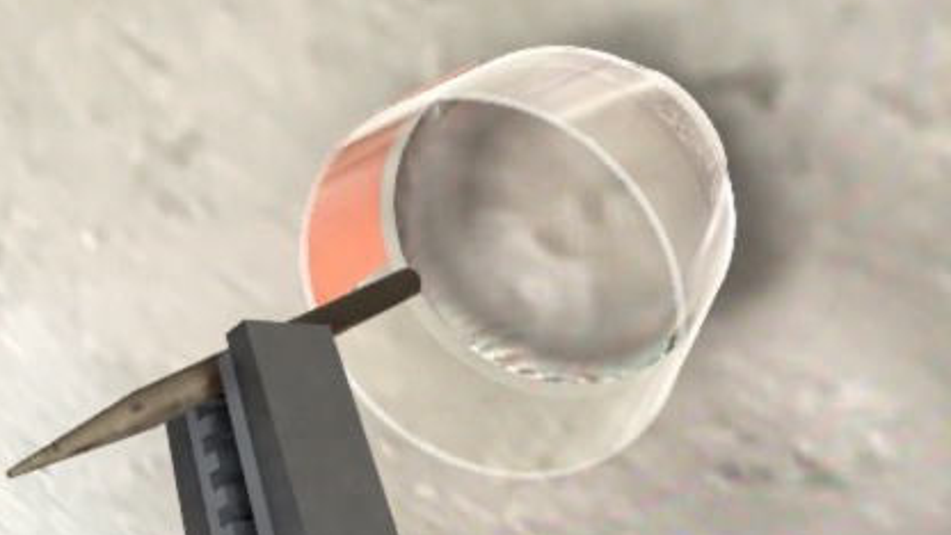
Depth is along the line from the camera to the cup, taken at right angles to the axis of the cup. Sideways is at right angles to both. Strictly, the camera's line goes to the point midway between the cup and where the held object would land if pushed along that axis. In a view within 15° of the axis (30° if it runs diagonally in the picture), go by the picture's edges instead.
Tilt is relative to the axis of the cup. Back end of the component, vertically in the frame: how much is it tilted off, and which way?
8°, up
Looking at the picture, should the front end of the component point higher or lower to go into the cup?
higher
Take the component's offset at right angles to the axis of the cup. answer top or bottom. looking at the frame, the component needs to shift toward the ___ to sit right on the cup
bottom
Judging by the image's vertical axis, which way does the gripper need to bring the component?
Down
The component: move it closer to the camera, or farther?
Closer
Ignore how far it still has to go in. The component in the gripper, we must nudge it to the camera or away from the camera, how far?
To the camera, 6 mm.
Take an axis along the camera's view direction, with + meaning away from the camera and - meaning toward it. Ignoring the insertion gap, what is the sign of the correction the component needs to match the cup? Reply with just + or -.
-
